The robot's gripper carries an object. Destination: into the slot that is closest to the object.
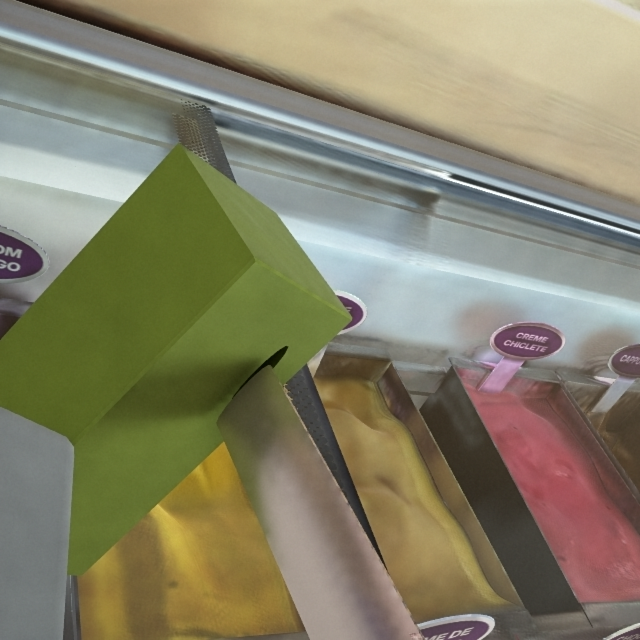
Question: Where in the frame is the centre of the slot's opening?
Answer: [258, 375]
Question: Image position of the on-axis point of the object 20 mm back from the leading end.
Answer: [280, 469]
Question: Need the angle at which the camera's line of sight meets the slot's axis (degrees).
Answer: 56
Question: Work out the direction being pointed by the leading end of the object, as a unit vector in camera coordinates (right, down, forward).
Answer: [-0.40, -0.58, 0.71]
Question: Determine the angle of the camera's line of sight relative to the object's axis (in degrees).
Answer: 47
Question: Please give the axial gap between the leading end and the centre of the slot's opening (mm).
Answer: 2.4
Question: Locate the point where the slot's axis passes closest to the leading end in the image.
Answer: [264, 384]
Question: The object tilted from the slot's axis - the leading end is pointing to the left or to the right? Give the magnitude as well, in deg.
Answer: 1° right
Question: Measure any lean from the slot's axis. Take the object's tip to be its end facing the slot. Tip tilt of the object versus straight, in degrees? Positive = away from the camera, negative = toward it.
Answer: +10°
